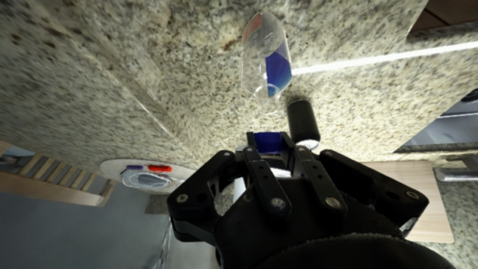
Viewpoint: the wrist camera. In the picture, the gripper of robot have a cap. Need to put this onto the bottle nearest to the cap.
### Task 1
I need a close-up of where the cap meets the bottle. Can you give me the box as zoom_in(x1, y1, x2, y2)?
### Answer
zoom_in(210, 70, 310, 170)
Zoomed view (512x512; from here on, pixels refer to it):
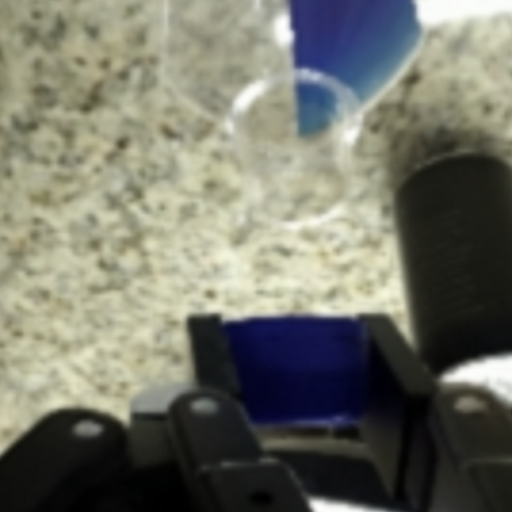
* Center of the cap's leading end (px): (290, 325)
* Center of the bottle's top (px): (297, 190)
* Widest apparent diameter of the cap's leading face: 151 px
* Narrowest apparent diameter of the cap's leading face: 19 px
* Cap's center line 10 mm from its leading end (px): (291, 374)
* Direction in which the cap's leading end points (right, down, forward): [0.00, -0.99, 0.12]
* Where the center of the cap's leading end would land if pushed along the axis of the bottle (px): (282, 186)
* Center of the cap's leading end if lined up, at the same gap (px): (307, 328)
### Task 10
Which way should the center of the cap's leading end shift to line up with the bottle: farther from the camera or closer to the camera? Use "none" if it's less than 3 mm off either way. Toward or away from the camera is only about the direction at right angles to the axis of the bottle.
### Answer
none
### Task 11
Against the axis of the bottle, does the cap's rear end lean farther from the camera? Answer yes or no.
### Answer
Yes
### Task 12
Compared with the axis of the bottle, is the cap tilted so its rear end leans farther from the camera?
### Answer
Yes
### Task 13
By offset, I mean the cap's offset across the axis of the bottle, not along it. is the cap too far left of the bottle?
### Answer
yes
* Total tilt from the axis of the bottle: 26.4°
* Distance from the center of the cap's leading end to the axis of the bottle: 4 mm
